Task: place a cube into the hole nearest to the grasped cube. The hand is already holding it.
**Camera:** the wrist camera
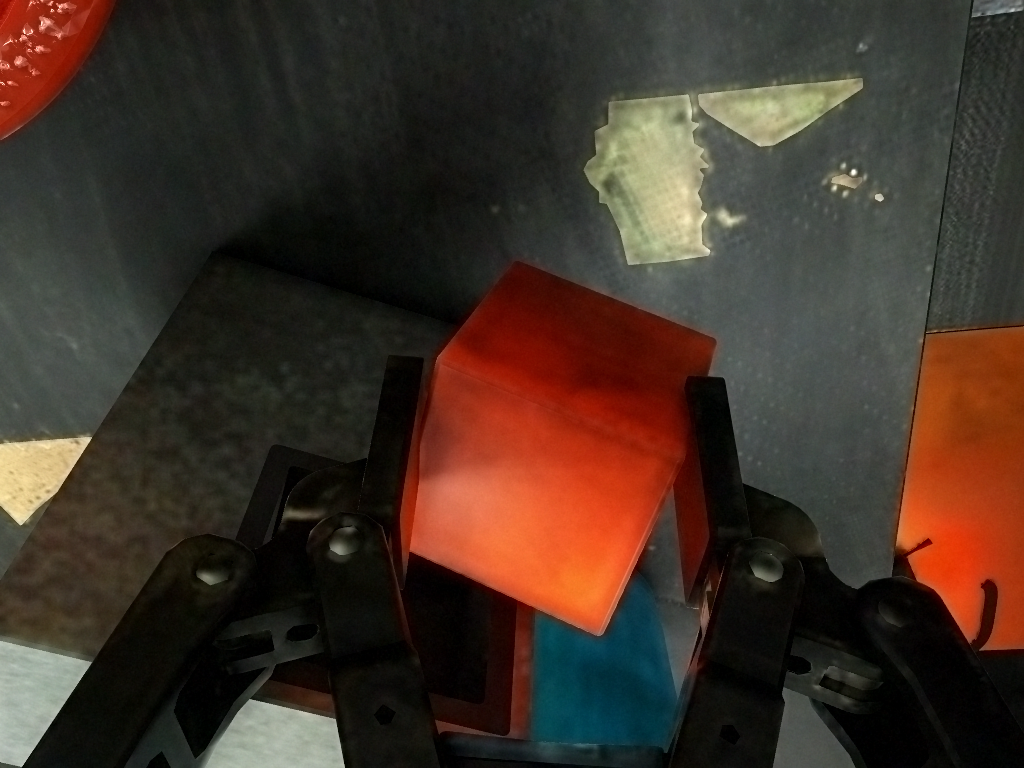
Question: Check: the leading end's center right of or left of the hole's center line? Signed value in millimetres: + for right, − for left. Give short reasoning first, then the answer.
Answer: Leading end at x=526, y=522, hole at x=379, y=575
Gap along the axis ≈ 15.0 mm
Pushed straight in, it lands at x=505, y=565
Its miss has a component of 112.3 px right
Scale that way ≈ 4.5 px/mm
Offset = 112.3 / 4.5 = 25.0 mm
Answer: 25.0
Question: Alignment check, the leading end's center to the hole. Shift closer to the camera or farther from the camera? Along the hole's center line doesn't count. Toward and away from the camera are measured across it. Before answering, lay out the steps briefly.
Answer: Leading end at x=526, y=522, hole at x=379, y=575
Gap along the axis ≈ 15.0 mm
Pushed straight in, it lands at x=505, y=565
Its miss has a component of 58.8 px farther from the camera
Scale that way ≈ 3.37 px/mm
Offset = 58.8 / 3.37 = 17.4 mm
Answer: closer
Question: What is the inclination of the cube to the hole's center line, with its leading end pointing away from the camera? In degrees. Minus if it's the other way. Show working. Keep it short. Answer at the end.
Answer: If it were straight, the cube would be seen about 48° from end-on
It's seen about 49° from end-on
Its back end leans 49 - 48 = 1° farther from the camera, so its leading end points closer to the camera
Answer: -1
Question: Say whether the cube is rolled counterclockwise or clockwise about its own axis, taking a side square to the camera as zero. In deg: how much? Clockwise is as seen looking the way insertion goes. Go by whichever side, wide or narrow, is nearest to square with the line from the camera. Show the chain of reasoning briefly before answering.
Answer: Across its leading end, its midline runs from x=430, y=480 to x=625, y=564
Square to the camera, that would run from x=428, y=484 to x=626, y=560
So it's rolled about 4° clockwise
Answer: clockwise, 4°
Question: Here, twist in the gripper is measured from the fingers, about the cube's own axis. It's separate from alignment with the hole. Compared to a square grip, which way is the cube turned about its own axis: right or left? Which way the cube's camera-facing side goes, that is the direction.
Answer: left
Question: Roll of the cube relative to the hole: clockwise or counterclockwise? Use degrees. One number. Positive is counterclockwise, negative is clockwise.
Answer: -16
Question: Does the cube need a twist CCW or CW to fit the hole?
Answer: It needs a 16° twist CCW.
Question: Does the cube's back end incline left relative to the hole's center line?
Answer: yes
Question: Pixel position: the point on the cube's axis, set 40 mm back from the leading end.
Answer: x=580, y=378
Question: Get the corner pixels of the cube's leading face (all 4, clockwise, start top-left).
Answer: x=467, y=426, x=645, y=502, x=600, y=640, x=387, y=545
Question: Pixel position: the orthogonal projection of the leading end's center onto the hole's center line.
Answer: x=396, y=528
